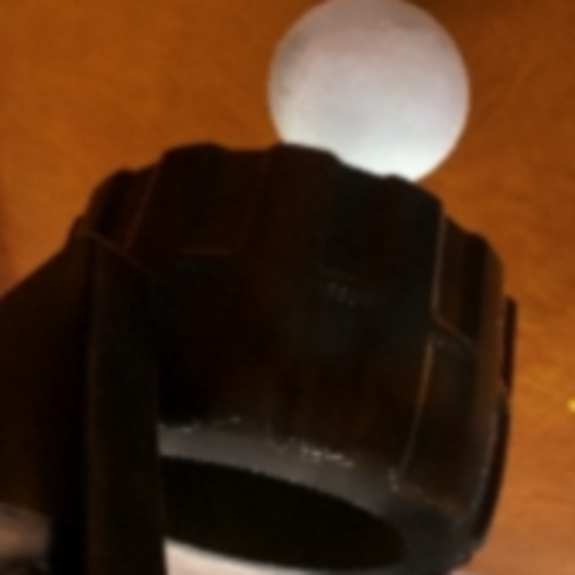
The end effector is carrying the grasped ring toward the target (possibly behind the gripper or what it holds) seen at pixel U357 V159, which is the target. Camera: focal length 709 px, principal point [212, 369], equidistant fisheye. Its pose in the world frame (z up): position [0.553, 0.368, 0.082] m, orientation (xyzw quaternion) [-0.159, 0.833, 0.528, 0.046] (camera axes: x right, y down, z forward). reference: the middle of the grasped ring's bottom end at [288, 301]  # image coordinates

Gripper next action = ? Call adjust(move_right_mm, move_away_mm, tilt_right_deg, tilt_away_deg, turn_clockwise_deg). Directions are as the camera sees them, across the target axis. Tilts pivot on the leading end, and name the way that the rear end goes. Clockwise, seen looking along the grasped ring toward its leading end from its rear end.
adjust(5.9, 4.6, 0, 0, 0)
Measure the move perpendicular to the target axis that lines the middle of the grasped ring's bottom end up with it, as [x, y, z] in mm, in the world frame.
[-6.8, 3.2, 0.0]
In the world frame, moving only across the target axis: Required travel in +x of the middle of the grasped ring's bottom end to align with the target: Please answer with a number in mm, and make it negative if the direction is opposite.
-6.8
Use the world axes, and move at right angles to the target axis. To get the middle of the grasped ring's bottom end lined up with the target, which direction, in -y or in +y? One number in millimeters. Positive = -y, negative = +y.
-3.2
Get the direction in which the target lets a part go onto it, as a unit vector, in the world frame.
[0.00, 0.00, -1.00]
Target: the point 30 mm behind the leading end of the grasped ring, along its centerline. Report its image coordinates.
[239, 510]
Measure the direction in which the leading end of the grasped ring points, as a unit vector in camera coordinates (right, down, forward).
[0.24, -0.87, 0.44]
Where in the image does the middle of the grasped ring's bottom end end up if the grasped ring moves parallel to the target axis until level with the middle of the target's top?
[326, 132]
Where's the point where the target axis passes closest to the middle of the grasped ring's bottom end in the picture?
[326, 327]
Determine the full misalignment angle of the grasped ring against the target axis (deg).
0 degrees
